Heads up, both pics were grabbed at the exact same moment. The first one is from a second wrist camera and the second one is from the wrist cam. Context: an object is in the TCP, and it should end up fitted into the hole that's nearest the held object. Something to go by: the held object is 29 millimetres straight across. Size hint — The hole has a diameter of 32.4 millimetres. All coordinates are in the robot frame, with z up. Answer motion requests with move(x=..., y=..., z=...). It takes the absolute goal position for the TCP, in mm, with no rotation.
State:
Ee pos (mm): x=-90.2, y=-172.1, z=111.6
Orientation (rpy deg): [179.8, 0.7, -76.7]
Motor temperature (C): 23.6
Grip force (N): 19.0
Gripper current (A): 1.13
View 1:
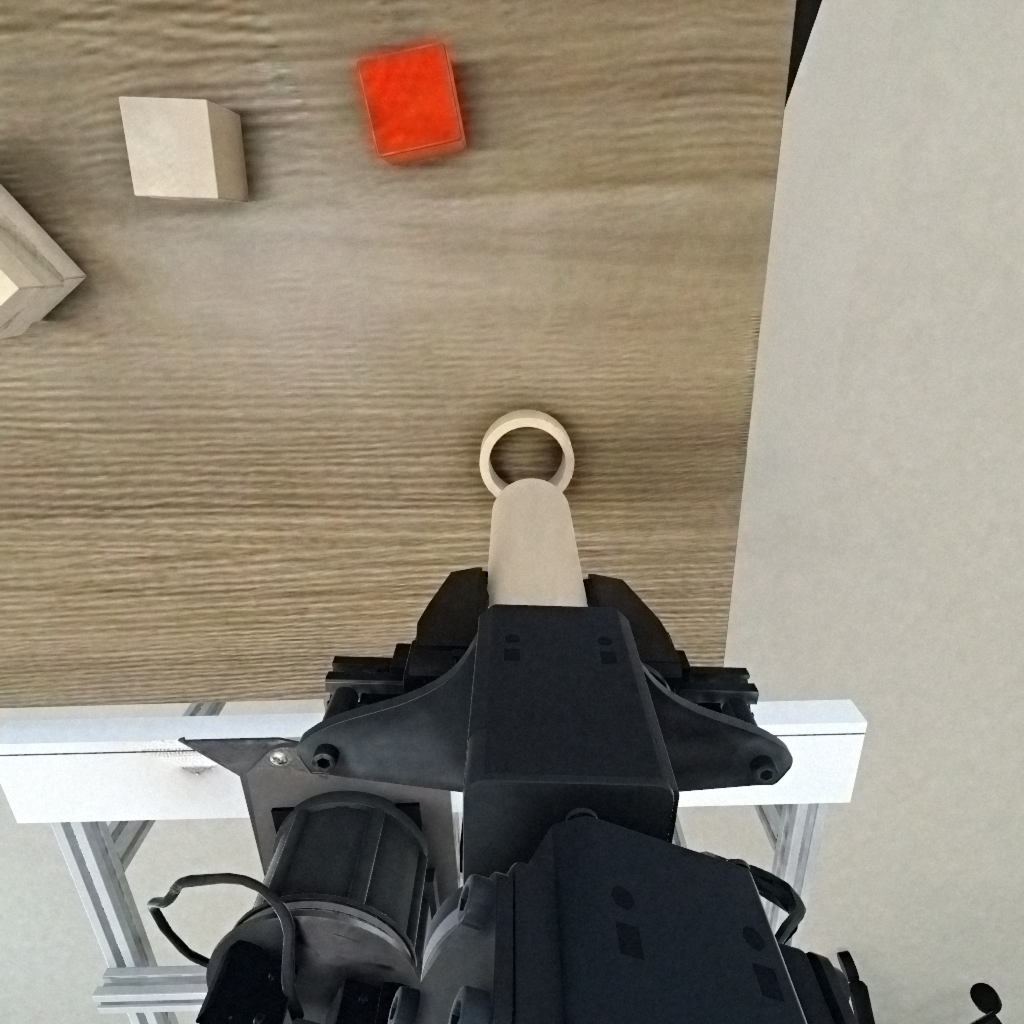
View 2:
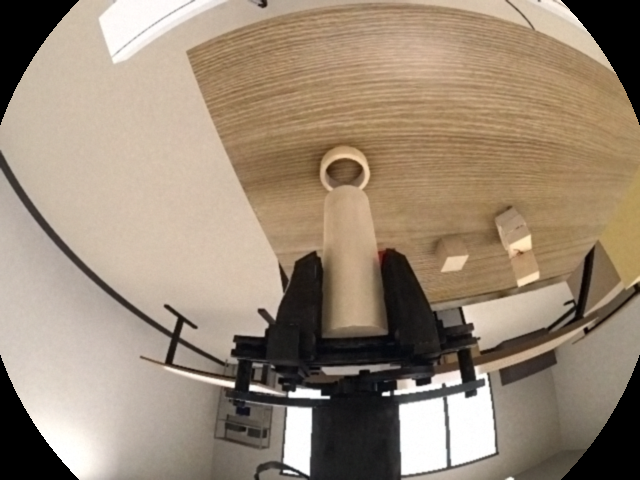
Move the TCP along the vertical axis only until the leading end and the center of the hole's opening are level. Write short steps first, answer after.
Now at x=-90.2, y=-172.1, z=111.6
Move by x=0.0, y=0.0, z=-42.7
x: -90.2 + 0.0 = -90.2
y: -172.1 + 0.0 = -172.1
z: 111.6 - 42.7 = 68.9
Final answer: move(x=-90.2, y=-172.1, z=68.9)

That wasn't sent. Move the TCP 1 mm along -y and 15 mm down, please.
move(x=-90.2, y=-173.1, z=96.6)
